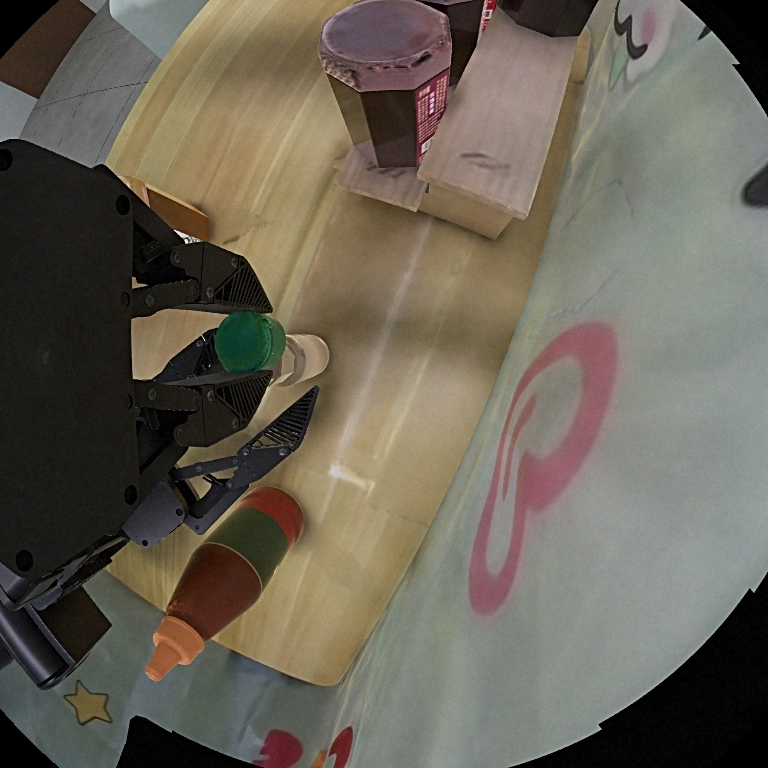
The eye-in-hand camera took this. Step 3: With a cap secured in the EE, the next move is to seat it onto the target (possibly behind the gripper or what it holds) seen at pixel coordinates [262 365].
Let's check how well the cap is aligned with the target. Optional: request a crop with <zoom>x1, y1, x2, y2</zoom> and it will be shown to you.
<zoom>180, 270, 350, 440</zoom>
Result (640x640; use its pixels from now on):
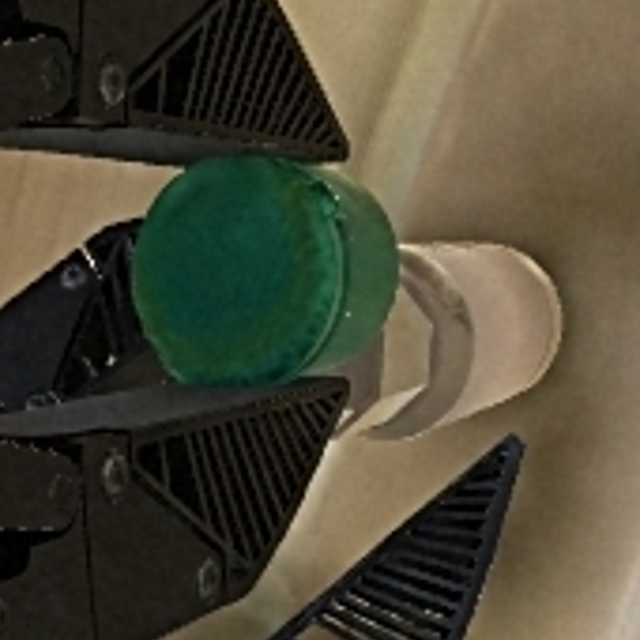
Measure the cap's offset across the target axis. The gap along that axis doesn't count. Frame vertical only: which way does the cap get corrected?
Toward the bottom
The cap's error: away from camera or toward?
Toward the camera.
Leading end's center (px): (305, 269)
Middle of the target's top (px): (310, 358)
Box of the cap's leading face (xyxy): [217, 166, 400, 372]
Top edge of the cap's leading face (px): (295, 166)
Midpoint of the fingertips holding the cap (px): (272, 270)
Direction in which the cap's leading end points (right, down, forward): [0.10, -0.13, 0.99]
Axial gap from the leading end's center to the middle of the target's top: 5 mm
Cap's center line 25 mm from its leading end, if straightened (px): (231, 273)
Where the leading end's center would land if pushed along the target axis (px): (319, 268)
